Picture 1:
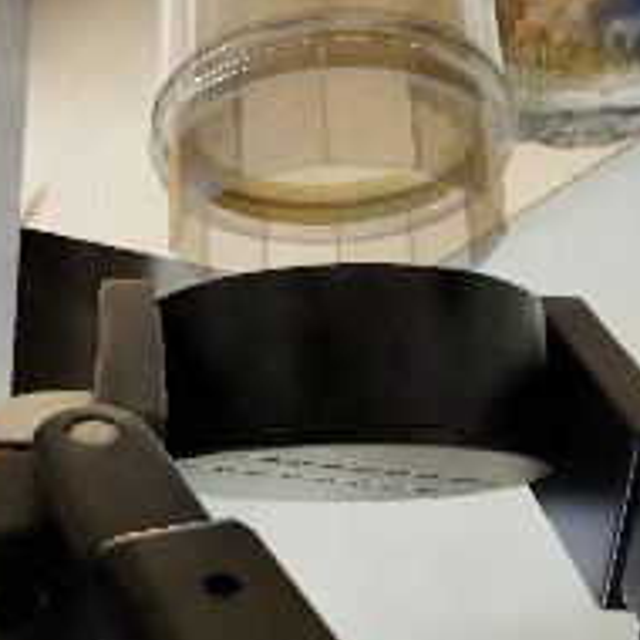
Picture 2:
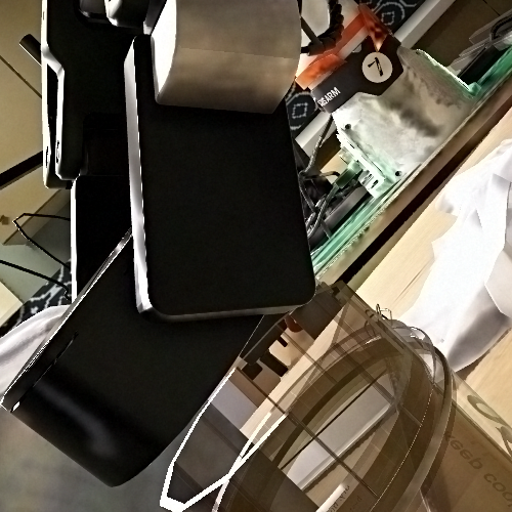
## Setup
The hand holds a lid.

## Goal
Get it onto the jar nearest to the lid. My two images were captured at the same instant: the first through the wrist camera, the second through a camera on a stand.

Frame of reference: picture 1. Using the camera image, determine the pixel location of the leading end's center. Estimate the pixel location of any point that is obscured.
(335, 320)
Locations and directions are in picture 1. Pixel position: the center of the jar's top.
(334, 241)
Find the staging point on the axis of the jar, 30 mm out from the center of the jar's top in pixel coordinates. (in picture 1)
(345, 465)
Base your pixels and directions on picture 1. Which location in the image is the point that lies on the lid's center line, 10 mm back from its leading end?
(339, 399)
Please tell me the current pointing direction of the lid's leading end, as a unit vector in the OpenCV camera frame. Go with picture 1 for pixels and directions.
[0.01, -0.95, 0.32]
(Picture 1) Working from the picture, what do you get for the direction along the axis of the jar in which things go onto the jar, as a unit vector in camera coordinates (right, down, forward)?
[0.03, -0.90, 0.44]
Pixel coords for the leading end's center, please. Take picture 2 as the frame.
(206, 333)
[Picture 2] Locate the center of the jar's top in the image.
(256, 383)
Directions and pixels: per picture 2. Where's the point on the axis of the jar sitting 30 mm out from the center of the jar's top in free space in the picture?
(123, 253)
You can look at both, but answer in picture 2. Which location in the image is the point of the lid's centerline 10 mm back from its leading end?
(157, 296)
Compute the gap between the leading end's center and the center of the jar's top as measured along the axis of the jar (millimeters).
11.3
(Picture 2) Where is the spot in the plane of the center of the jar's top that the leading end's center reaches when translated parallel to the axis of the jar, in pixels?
(256, 382)
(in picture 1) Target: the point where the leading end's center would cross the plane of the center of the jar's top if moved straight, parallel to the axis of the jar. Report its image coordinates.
(331, 240)
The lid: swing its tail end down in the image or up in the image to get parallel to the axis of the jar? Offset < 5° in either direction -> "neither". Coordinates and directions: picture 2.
Up
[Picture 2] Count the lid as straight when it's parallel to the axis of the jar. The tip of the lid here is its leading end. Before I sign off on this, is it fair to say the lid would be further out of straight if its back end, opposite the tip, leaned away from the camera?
No
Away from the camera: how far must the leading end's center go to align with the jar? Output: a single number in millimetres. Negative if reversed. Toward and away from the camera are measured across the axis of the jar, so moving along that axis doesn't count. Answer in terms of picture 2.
-0.5
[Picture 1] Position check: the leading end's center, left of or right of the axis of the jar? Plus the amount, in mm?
0.3 mm left
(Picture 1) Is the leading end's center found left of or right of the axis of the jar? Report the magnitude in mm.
0.3 mm left
